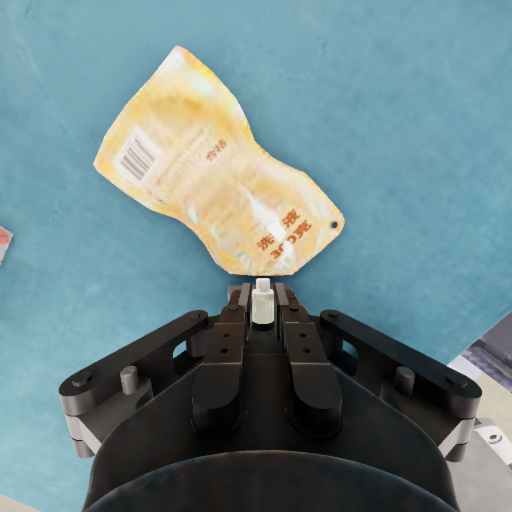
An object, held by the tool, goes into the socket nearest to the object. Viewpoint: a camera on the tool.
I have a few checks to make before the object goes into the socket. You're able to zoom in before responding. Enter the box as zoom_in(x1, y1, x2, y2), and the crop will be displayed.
zoom_in(220, 250, 320, 350)
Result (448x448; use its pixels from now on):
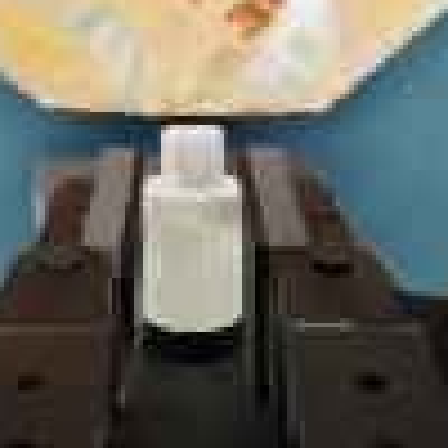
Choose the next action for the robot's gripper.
Swing the object's back end 13.2 deg towards the camera, pivoting on its leading end. Shift the object 2.0 mm away from the camera. Then slide it straight in.
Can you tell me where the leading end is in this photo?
(191, 315)
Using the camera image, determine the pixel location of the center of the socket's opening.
(188, 328)
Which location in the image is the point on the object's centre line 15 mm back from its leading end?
(192, 216)
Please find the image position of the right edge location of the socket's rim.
(250, 331)
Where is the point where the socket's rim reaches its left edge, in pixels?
(126, 326)
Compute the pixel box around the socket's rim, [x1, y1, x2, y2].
[126, 295, 249, 366]
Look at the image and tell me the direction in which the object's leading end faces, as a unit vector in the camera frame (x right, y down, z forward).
[-0.01, 1.00, 0.06]
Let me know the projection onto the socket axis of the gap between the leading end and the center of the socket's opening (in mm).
3.7
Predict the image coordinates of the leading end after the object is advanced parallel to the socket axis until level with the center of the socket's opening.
(191, 336)
